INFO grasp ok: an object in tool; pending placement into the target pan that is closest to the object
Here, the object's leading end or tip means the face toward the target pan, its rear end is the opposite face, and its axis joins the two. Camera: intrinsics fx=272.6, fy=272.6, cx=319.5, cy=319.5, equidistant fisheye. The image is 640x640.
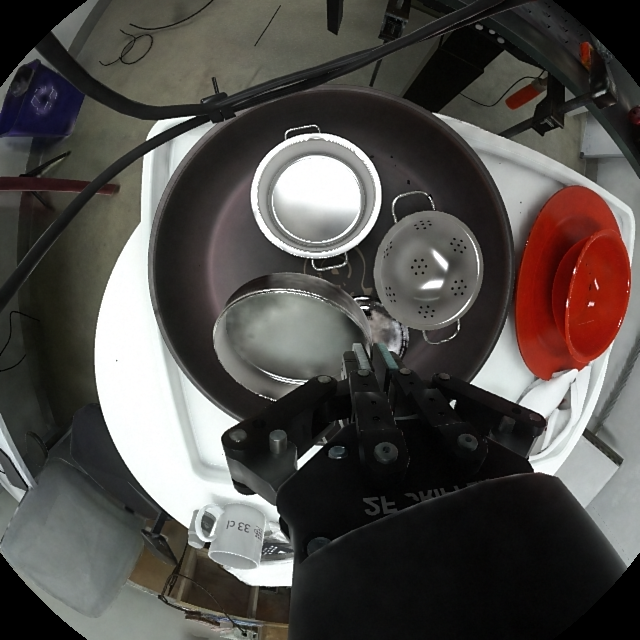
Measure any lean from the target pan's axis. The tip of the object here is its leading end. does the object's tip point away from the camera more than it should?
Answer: no
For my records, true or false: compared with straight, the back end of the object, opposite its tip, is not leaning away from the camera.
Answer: False
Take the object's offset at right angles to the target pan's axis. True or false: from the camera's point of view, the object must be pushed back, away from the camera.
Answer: False
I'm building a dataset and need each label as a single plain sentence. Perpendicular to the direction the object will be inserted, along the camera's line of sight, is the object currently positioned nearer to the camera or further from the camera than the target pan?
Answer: It is positioned further from the camera.
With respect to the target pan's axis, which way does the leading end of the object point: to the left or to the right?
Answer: Right
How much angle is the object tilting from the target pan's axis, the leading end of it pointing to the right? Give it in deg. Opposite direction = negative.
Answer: 4
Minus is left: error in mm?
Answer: -29 mm
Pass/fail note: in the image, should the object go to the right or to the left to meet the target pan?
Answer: To the right
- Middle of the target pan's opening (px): [338, 284]
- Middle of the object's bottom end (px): [295, 335]
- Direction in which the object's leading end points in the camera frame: [0.07, -0.62, 0.78]
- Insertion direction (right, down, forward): [0.00, -0.32, 0.95]
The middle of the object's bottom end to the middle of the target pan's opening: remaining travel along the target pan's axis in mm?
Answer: Unclear from nearly end-on: probably 17 to 38 mm. A side view would help.
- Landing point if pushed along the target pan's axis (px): [298, 321]
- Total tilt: 21 degrees
